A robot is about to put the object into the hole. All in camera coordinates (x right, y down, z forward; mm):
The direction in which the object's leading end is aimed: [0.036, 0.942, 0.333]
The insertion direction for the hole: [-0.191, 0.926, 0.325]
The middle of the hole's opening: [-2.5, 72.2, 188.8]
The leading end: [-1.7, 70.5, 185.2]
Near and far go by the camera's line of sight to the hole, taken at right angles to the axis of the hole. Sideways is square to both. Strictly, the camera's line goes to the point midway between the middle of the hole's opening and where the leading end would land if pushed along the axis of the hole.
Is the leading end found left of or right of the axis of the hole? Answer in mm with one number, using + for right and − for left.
0.7
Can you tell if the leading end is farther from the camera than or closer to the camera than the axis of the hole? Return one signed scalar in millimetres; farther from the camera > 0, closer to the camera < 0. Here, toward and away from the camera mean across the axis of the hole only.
-2.8
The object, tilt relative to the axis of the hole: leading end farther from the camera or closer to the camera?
farther
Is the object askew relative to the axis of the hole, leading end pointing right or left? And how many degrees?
right, 12.9°
